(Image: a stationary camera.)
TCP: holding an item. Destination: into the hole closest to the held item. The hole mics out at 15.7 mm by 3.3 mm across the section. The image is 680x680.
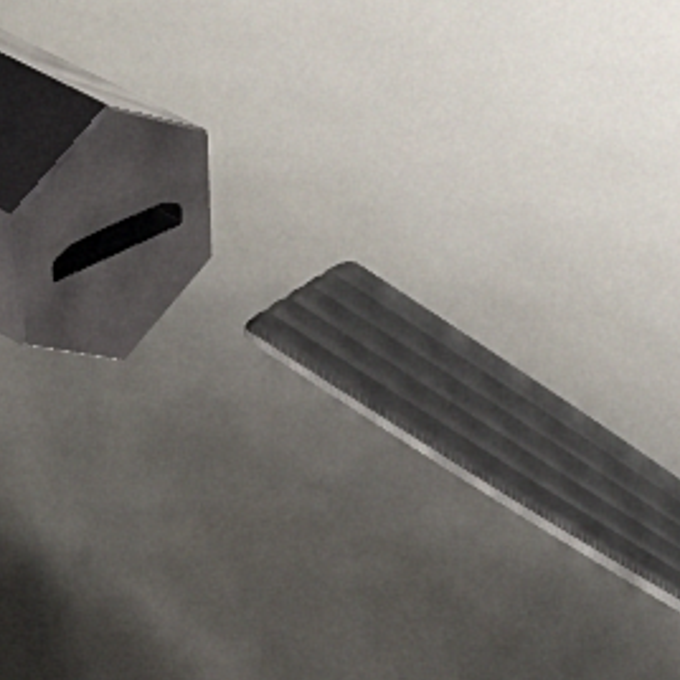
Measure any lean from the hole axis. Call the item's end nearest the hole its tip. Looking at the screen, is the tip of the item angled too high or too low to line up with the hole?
Too high

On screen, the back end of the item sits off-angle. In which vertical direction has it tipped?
Down

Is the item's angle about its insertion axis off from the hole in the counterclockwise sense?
Yes.

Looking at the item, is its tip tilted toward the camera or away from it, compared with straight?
toward

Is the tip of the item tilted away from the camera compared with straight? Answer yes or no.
no
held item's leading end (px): [293, 292]
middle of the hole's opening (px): [117, 237]
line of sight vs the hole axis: 49°
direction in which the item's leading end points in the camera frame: [-0.79, -0.52, 0.32]
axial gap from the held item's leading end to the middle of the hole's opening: 21 mm
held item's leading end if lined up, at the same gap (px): [281, 323]
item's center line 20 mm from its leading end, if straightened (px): [457, 377]
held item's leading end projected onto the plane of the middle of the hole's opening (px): [129, 207]
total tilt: 12°
